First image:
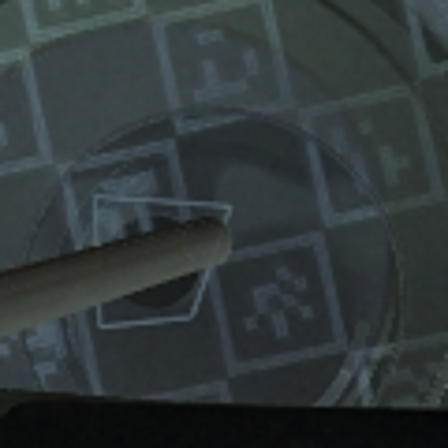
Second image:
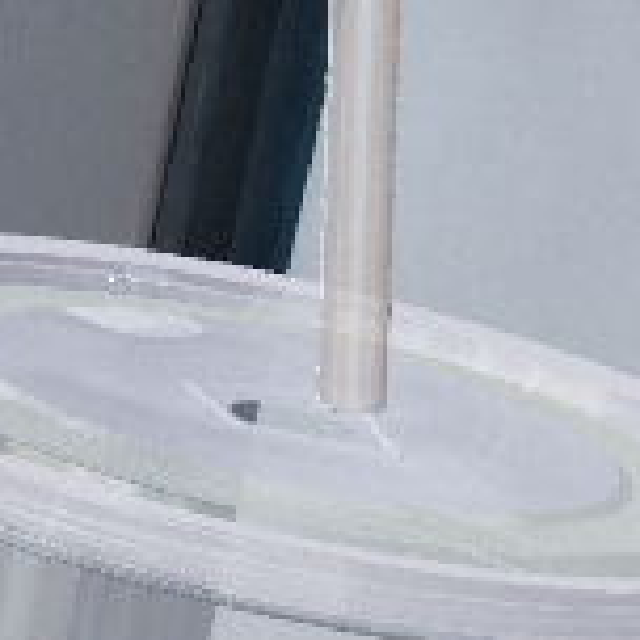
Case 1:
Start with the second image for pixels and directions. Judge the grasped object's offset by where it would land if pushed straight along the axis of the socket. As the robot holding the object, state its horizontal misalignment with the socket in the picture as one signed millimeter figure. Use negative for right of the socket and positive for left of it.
-3 mm
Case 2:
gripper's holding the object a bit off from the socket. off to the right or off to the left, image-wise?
to the right
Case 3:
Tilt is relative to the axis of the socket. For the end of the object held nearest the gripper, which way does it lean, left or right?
left
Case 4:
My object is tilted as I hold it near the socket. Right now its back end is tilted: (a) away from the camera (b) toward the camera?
a
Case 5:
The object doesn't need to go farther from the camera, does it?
Yes, it does.
